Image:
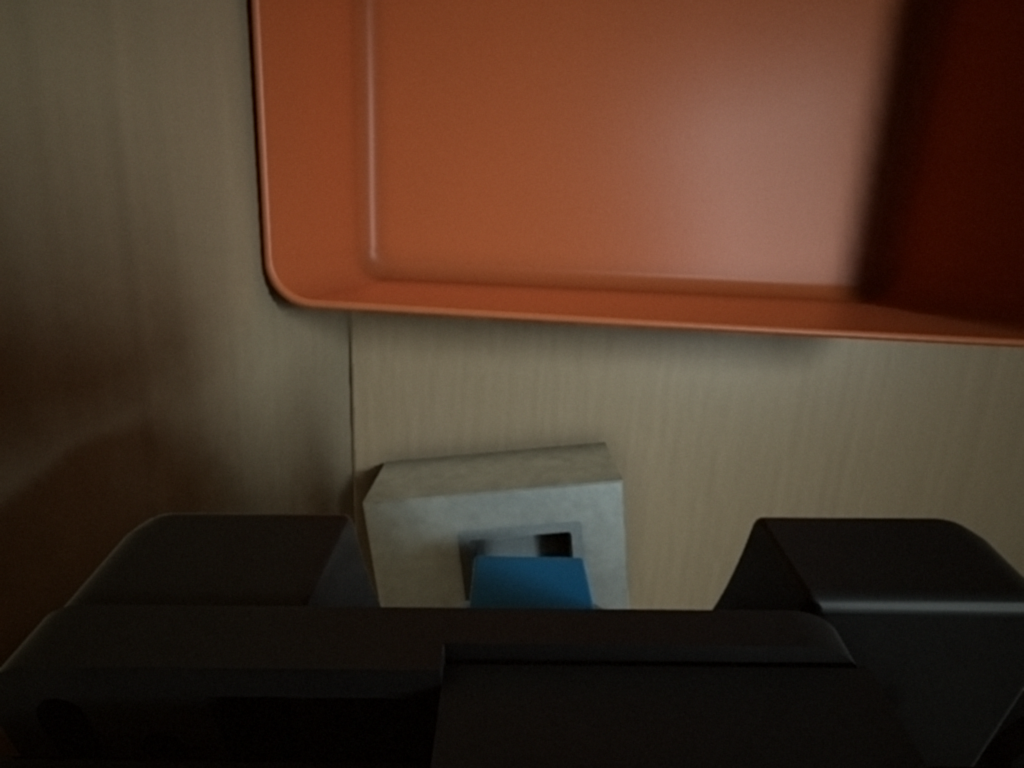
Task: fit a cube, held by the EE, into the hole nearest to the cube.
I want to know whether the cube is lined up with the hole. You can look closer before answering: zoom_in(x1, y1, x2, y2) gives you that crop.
zoom_in(410, 440, 650, 680)
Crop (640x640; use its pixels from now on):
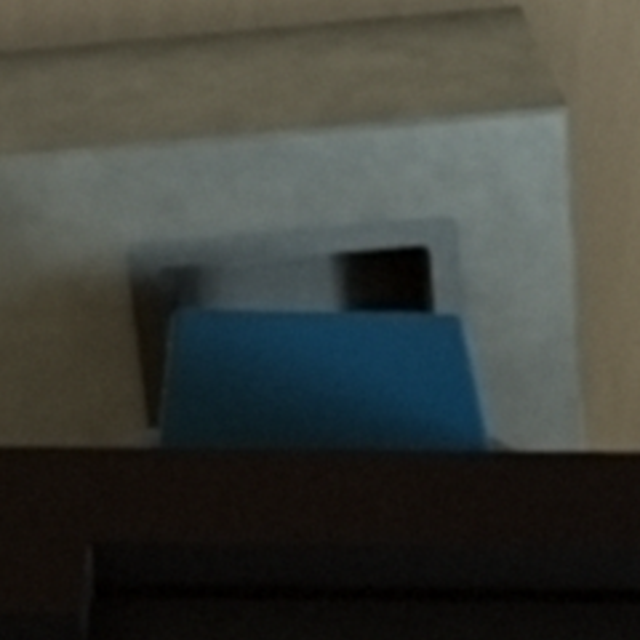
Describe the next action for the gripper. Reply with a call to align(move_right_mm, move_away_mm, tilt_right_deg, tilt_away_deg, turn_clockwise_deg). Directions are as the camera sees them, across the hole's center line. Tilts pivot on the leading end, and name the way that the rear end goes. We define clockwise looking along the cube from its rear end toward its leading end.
align(-0.8, 9.2, 0, -1, -7)
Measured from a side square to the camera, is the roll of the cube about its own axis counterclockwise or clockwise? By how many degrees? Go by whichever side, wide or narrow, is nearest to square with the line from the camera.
Clockwise, 4 degrees
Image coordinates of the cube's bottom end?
[314, 432]
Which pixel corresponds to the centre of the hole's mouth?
[305, 375]
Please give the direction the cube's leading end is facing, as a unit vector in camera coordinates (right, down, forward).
[0.00, -0.25, 0.97]
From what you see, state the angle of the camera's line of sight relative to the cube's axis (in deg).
36 degrees
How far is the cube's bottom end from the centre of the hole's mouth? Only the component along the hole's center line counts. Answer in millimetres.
24 mm
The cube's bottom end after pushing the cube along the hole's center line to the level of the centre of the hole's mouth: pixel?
[308, 308]
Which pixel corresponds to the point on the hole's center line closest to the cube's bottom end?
[310, 508]
